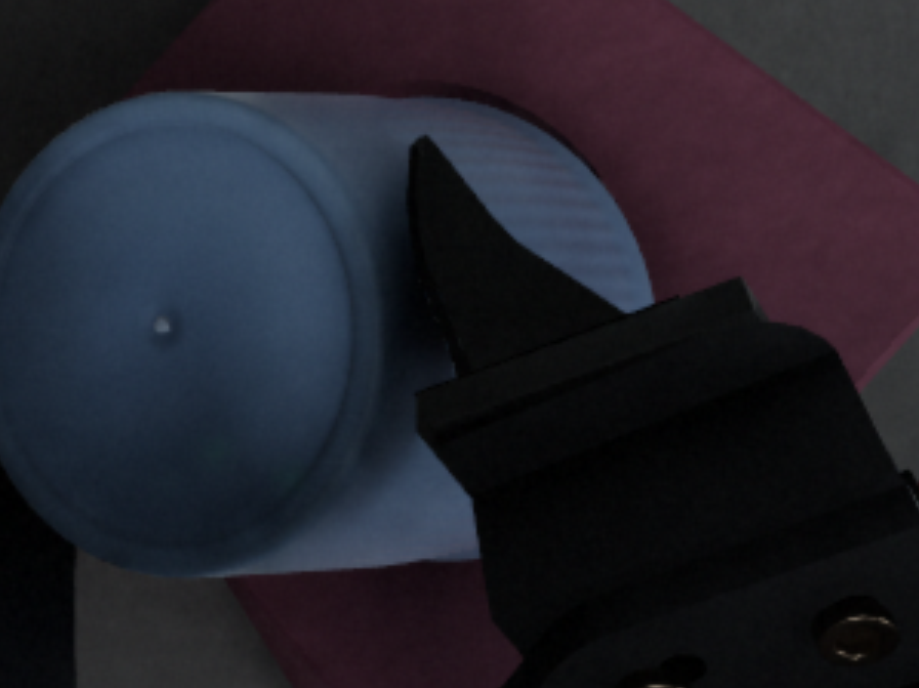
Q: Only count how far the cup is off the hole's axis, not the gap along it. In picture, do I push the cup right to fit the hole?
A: No
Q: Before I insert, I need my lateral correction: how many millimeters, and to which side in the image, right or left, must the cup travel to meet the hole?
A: 4 mm, left
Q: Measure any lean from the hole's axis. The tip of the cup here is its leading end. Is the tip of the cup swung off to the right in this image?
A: Yes.
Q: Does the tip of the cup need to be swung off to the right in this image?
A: No.
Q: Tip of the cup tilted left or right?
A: Right
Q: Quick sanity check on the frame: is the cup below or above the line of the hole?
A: Below
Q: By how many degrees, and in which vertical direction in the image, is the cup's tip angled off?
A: 5° up
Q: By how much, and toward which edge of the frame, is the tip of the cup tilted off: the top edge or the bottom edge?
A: 5° toward the top edge
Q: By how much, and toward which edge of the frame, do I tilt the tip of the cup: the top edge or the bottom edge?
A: 5° toward the bottom edge
